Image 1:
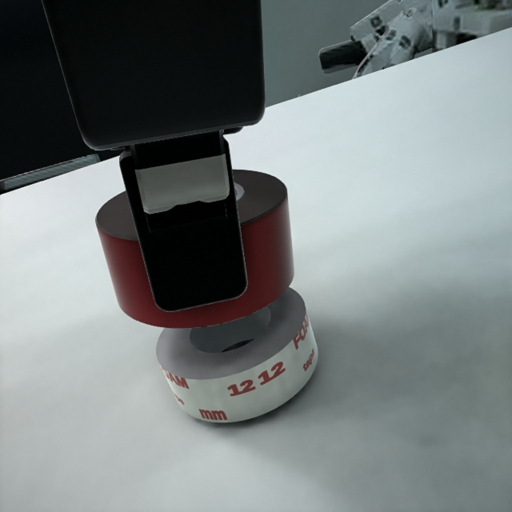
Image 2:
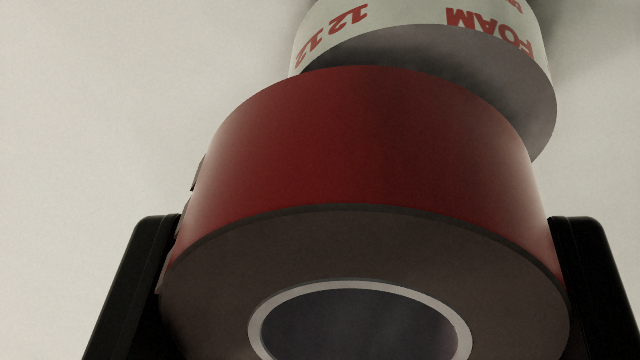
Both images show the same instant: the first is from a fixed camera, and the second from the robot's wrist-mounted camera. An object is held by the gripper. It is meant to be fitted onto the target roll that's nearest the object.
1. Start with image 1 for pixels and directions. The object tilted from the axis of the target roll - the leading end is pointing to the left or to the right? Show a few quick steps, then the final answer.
Leading end at (206, 277)
10 mm back along its center line: (201, 247)
If it were straight, that would be at (195, 248)
The difference has a component of 5.6 px to the right
At about 3.46 px/mm, that's 5.6 / 3.46 = 1.6 mm
Its rear end leans asin(1.6 / 10) = 9° that way, so its leading end points to the left
So: left

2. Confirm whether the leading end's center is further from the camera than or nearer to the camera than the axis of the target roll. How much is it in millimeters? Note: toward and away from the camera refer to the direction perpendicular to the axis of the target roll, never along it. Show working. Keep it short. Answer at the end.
Image 1: leading end at (206, 277), target roll at (229, 324)
Image 2: leading end at (361, 201), target roll at (414, 132)
Let g be the gap along the axis, d the offset away from image 1's camera, and s the offset to the right in image 1
s ≈ -1.5 mm
In image 1 it looks 15.6 mm out along the axis: 0.85 g + 0.53 d = 15.6
In image 2 it looks -8.7 mm across the axis (right is positive): -1.0 d - 0.04 s = -8.7
Solving: g = 12.9 mm, d = 8.8 mm
So: further, 8.8 mm

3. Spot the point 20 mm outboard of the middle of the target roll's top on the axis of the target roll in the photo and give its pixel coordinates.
(208, 267)

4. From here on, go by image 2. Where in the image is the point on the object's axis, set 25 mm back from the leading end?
(356, 340)

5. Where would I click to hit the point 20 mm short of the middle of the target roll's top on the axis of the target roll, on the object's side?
(416, 232)

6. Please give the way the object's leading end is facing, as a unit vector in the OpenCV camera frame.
[0.08, -0.70, 0.70]

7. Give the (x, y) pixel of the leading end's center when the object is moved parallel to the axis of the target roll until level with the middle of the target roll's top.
(364, 140)

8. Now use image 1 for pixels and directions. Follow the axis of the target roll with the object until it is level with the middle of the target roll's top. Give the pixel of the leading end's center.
(220, 312)

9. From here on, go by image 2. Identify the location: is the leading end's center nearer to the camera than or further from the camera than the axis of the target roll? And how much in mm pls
further, 2.3 mm

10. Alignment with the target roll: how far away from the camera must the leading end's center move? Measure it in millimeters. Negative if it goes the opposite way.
-2.3

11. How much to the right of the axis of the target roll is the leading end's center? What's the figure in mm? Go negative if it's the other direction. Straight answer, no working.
-8.6

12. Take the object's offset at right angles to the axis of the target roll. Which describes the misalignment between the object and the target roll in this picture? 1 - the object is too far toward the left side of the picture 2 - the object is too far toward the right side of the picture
1
